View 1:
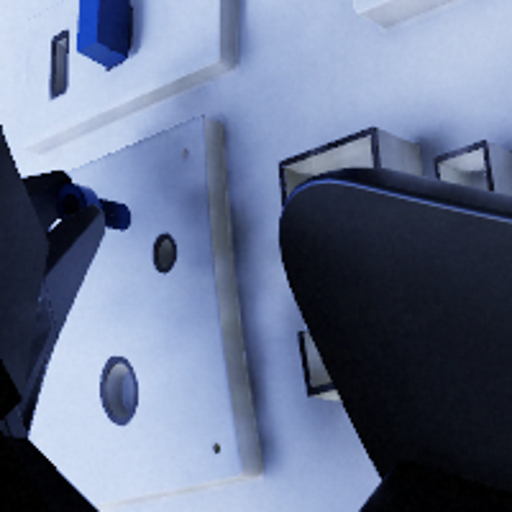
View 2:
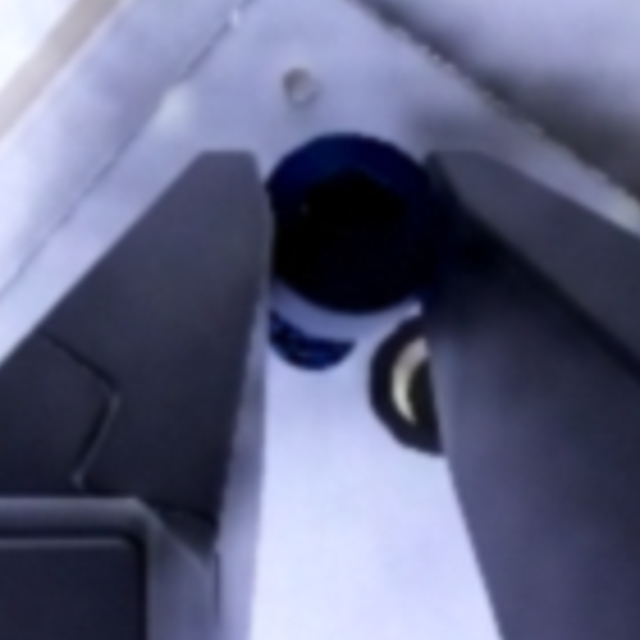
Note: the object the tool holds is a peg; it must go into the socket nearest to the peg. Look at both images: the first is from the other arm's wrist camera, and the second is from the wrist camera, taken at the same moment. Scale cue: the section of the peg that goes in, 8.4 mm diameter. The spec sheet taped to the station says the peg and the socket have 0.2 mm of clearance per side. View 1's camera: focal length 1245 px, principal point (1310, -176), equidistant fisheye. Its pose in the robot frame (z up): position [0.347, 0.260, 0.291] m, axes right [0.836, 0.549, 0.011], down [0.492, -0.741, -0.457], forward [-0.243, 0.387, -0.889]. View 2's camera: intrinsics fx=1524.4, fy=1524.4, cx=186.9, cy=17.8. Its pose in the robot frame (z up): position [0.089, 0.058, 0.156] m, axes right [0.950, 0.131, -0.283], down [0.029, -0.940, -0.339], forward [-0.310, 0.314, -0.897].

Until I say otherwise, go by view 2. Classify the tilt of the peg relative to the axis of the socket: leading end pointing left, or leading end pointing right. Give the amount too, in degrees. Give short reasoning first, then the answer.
Leading end at (310, 322)
20 mm back along its center line: (334, 260)
If it were straight, that would be at (251, 278)
The difference has a component of 80.5 px right
At about 13.65 px/mm, that's 80.5 / 13.65 = 5.9 mm
Its tail end leans asin(5.9 / 20) = 17° that way, so its leading end points left
Answer: 17° left
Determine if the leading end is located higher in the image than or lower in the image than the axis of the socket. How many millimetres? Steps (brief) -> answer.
Leading end at (310, 322), socket at (439, 382)
Gap along the axis ≈ 15.3 mm
Pushed straight in, it lands at (344, 349)
Its miss has a component of 36.8 px toward the top of the picture
Scale that way ≈ 11.12 px/mm
Offset = 36.8 / 11.12 = 3.3 mm
Answer: 3.3 mm higher
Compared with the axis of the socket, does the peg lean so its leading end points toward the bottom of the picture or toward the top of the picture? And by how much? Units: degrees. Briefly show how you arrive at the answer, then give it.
Leading end at (310, 322)
20 mm back along its center line: (334, 260)
If it were straight, that would be at (251, 278)
The difference has a component of 15.1 px toward the top of the picture
At about 13.86 px/mm, that's 15.1 / 13.86 = 1.1 mm
Its tail end leans asin(1.1 / 20) = 3° that way, so its leading end points toward the bottom of the picture
Answer: 3° down
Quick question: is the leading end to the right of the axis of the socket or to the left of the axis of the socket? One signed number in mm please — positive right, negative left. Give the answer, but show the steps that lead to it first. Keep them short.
Leading end at (310, 322), socket at (439, 382)
Gap along the axis ≈ 15.3 mm
Pushed straight in, it lands at (344, 349)
Its miss has a component of 93.0 px left
Scale that way ≈ 10.88 px/mm
Offset = 93.0 / 10.88 = 8.5 mm
Answer: -8.5
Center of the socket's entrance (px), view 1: (164, 253)
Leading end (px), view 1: (121, 217)
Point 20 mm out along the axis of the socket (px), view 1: (118, 238)
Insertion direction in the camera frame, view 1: [-0.01, 0.46, 0.89]
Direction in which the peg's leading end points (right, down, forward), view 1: [-0.30, 0.37, 0.88]
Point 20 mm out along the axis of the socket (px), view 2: (405, 350)
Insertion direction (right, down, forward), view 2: [0.28, 0.34, 0.90]
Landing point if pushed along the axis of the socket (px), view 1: (156, 228)
